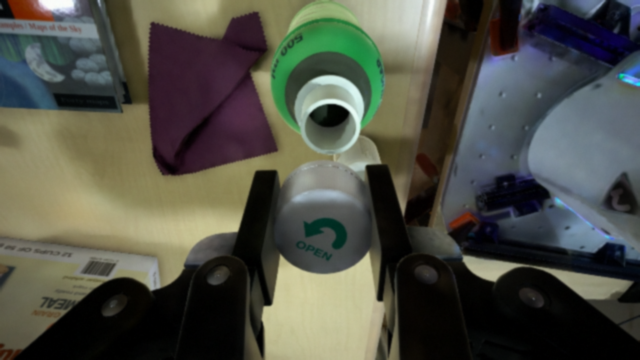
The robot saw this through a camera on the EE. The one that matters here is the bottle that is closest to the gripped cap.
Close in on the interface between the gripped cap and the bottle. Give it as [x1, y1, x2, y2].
[190, 80, 450, 340]
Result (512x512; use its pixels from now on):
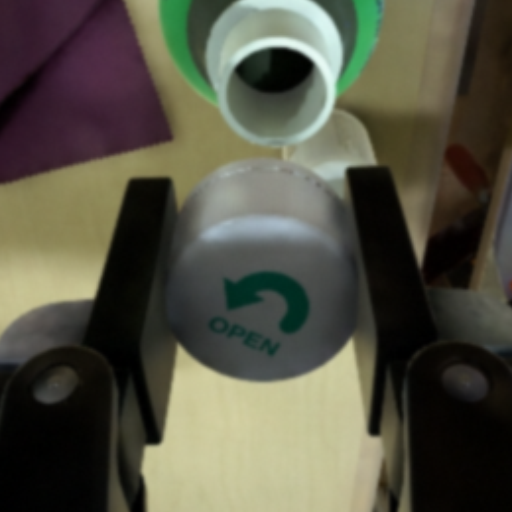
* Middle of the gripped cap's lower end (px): (262, 238)
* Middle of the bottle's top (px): (276, 95)
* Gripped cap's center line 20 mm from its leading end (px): (262, 303)
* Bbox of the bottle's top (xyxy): [216, 36, 336, 147]
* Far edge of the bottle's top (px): (277, 148)
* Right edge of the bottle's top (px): (336, 92)
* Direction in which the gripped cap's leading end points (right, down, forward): [0.01, -0.42, 0.91]
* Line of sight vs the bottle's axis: 24°
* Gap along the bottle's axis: 3.43 cm
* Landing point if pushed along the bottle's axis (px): (261, 144)
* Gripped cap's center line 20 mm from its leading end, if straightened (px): (263, 319)
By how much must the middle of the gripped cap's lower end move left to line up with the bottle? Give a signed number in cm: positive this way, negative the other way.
-0.36
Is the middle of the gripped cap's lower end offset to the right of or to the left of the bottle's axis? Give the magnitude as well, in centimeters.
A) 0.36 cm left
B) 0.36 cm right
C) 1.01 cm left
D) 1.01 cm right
A
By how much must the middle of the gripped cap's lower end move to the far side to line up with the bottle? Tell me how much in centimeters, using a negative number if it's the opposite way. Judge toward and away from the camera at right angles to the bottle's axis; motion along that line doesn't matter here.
-1.17
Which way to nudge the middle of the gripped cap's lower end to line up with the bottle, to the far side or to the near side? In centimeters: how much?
Near side, 1.17 cm
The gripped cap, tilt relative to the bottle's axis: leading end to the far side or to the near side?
Far side
